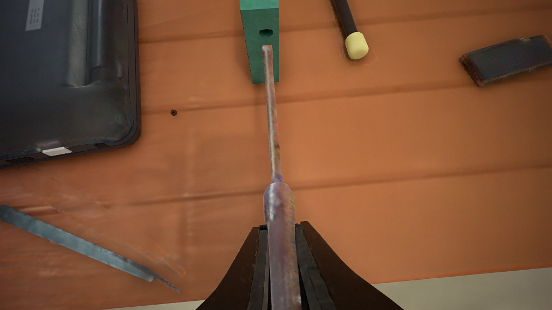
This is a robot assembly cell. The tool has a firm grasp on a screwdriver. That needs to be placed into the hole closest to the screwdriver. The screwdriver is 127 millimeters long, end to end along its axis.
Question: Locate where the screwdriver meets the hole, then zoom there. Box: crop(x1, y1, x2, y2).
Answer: crop(200, 10, 300, 110)
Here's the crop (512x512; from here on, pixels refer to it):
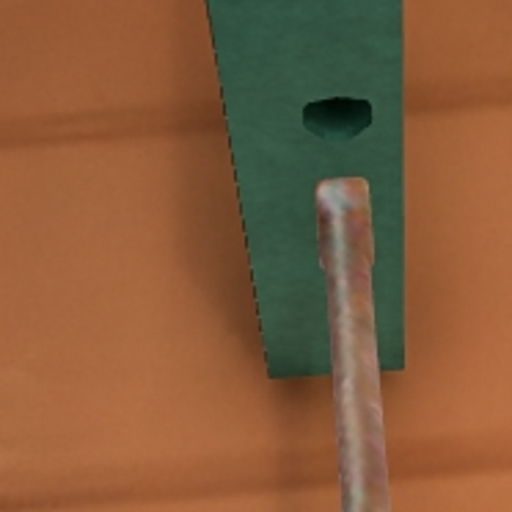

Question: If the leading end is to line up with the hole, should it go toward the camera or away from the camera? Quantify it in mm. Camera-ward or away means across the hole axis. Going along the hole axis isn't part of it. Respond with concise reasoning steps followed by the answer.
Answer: Leading end at [341, 185], hole at [337, 120]
Gap along the axis ≈ 9.6 mm
Pushed straight in, it lands at [335, 106]
Its miss has a component of 13.6 px toward the camera
Scale that way ≈ 7.53 px/mm
Offset = 13.6 / 7.53 = 1.8 mm
=> 1.8 mm away

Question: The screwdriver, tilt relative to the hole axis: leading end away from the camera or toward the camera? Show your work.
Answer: Leading end at [341, 185]
30 mm back along its center line: [360, 436]
If it were straight, that would be at [361, 456]
The difference has a component of 18.8 px toward the camera
At about 5.9 px/mm, that's 18.8 / 5.9 = 3.2 mm
Its tail end leans asin(3.2 / 30) = 6° that way, so its leading end points away from the camera
=> Away

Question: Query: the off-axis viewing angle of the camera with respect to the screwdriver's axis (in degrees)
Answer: 43

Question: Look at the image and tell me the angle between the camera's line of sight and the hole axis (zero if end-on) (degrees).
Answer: 47

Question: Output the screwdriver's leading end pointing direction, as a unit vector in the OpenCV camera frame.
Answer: [-0.07, -0.90, 0.42]
